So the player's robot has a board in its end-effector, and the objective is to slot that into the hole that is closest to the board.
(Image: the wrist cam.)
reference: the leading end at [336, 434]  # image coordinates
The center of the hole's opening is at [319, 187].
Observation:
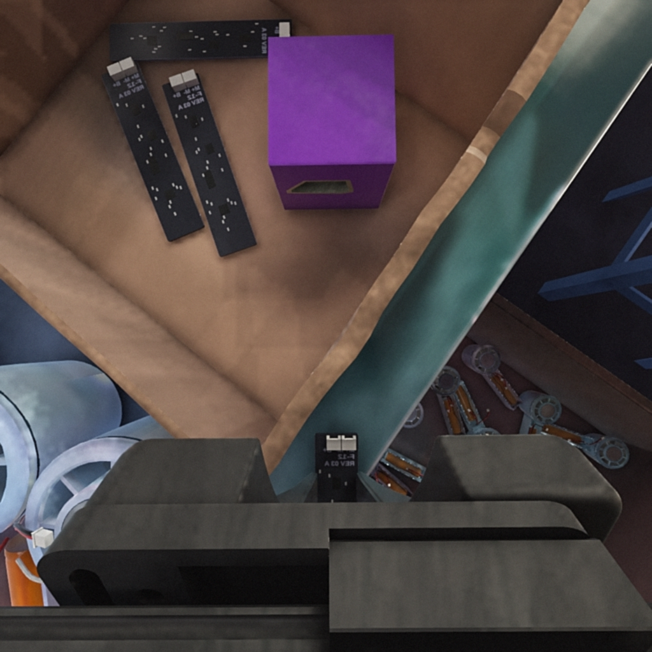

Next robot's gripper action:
Swing the board's tail end 10° toward the viewer, pivoting on its leading end. Move the board 6 mm to the left and 10 mm toward the viewer. Then guide it straight in.
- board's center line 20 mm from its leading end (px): [336, 476]
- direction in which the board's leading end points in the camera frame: [-0.01, -0.99, -0.12]
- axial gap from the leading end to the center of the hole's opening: 108 mm
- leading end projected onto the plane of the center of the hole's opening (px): [333, 197]
